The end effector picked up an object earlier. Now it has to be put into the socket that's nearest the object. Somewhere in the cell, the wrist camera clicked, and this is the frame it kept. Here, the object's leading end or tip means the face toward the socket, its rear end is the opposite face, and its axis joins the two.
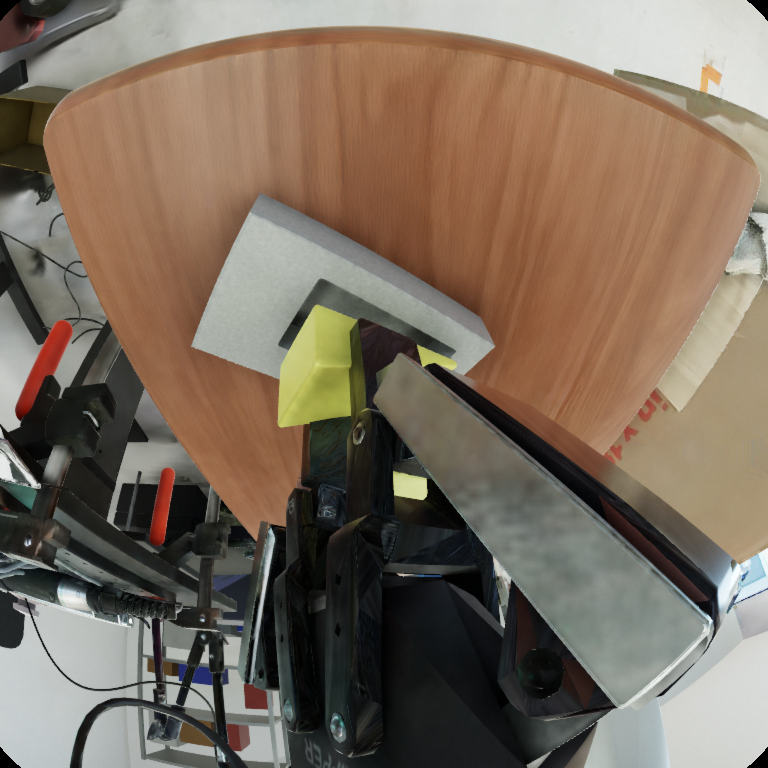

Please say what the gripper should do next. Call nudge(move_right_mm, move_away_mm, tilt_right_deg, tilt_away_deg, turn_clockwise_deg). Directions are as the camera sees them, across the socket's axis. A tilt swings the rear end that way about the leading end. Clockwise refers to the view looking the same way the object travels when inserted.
nudge(0.5, 0.7, -2, -2, 3)
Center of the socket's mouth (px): (371, 346)
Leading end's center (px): (372, 361)
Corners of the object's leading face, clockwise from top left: (315, 302), (458, 358), (413, 403), (279, 364)
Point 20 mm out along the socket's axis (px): (377, 385)
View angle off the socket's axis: 42°
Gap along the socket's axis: 9 mm
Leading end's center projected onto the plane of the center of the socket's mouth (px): (369, 345)
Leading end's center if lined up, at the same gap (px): (373, 362)
